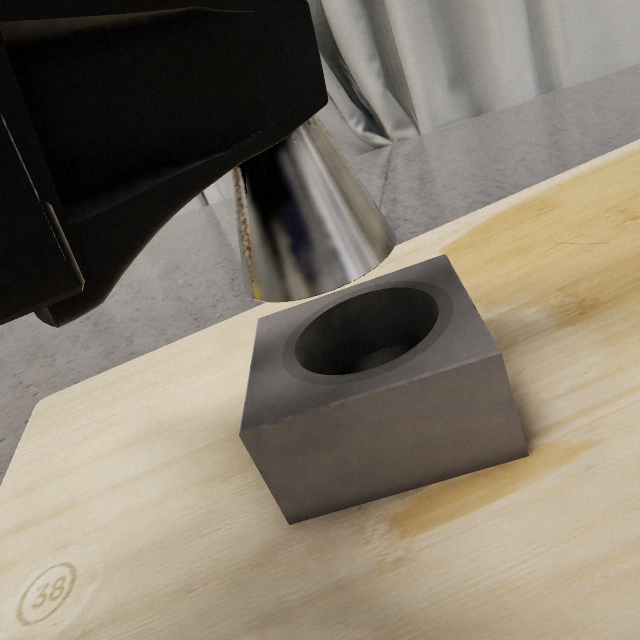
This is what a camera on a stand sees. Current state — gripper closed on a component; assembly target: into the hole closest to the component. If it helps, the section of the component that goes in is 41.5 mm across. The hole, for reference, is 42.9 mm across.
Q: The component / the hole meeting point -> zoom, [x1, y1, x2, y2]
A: [170, 100, 530, 460]
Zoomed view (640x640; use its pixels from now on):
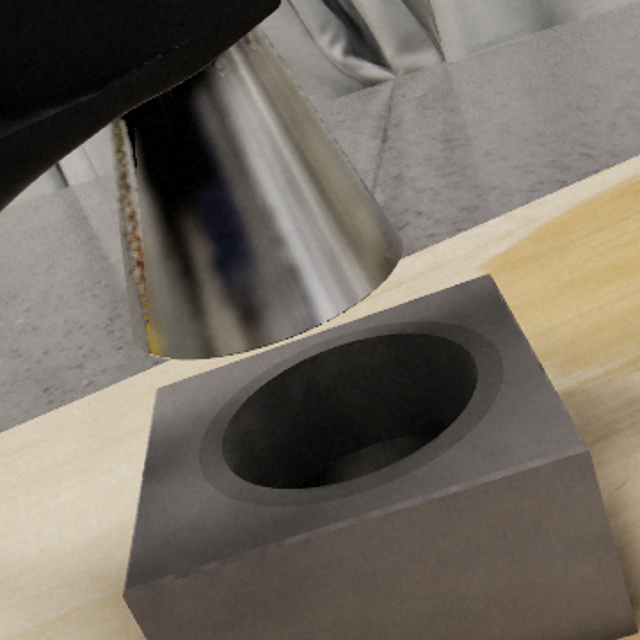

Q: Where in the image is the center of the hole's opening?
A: (345, 404)

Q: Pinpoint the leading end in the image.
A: (264, 284)

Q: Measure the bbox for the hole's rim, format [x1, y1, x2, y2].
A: [221, 333, 477, 489]

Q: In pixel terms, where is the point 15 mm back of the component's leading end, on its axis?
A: (230, 189)

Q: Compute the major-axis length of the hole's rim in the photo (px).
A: 270

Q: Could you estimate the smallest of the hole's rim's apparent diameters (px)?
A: 130

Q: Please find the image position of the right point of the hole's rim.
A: (471, 355)

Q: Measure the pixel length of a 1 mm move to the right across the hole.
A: 6.3

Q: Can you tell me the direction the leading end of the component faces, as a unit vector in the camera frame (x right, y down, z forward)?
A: [0.32, 0.83, 0.46]

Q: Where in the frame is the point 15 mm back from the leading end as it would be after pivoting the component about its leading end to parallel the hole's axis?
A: (227, 190)

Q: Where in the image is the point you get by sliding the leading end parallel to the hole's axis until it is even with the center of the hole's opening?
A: (322, 426)

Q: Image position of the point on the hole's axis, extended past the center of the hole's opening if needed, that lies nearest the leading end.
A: (291, 263)

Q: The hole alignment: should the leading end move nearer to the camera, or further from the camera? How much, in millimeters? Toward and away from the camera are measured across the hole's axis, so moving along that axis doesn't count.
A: 4.0 mm further

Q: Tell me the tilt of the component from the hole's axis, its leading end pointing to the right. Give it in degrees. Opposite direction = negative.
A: -1.9

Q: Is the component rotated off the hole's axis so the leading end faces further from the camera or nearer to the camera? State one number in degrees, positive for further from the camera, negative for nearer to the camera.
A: +0.6

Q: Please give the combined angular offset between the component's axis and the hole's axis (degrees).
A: 2.0
